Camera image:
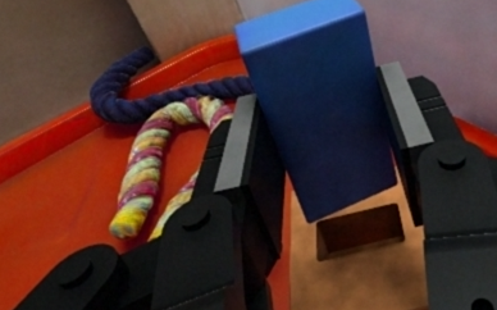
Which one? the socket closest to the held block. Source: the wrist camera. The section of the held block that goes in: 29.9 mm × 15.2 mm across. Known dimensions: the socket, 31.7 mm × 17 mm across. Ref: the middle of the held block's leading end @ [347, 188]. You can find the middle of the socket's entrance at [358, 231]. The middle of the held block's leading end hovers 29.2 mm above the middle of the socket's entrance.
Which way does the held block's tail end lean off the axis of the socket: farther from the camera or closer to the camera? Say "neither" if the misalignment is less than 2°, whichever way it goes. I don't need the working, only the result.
neither
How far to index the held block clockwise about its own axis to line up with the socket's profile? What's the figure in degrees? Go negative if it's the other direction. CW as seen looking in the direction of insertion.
14
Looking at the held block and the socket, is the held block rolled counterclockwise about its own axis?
Yes
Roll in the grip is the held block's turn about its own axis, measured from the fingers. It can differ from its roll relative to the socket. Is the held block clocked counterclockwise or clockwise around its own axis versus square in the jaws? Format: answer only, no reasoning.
Counterclockwise
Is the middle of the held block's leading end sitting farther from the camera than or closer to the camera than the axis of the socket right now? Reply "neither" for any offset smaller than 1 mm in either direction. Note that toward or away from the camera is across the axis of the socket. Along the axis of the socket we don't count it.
Closer
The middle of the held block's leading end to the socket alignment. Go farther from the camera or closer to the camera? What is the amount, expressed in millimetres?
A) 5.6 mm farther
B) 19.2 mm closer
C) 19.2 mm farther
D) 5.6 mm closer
A
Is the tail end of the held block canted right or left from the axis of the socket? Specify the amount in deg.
0°
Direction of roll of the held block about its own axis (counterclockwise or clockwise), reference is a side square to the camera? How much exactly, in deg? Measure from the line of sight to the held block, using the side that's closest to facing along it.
Counterclockwise, 6°
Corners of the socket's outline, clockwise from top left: [315, 221], [397, 202], [406, 241], [317, 262]
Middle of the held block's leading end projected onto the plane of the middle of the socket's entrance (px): [364, 243]
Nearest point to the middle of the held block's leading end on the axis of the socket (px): [341, 176]
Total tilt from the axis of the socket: 0°
